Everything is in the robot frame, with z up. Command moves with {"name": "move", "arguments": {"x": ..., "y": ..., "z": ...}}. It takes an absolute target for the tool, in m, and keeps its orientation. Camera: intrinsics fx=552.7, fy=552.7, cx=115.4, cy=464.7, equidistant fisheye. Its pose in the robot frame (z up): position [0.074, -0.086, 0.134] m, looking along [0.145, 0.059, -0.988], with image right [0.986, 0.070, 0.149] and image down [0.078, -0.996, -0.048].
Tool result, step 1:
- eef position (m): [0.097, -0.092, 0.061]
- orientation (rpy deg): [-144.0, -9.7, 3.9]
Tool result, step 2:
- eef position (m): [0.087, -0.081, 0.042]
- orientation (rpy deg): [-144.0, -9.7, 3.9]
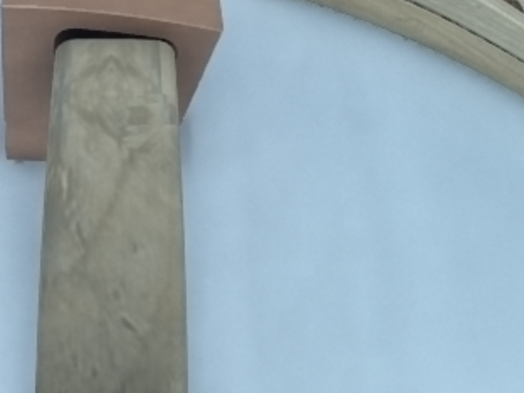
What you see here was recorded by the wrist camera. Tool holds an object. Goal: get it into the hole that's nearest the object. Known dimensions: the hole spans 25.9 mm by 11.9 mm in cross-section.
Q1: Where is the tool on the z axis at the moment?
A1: 0.042 m

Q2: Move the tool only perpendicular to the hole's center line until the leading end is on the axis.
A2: {"name": "move", "arguments": {"x": 0.087, "y": -0.081, "z": 0.042}}
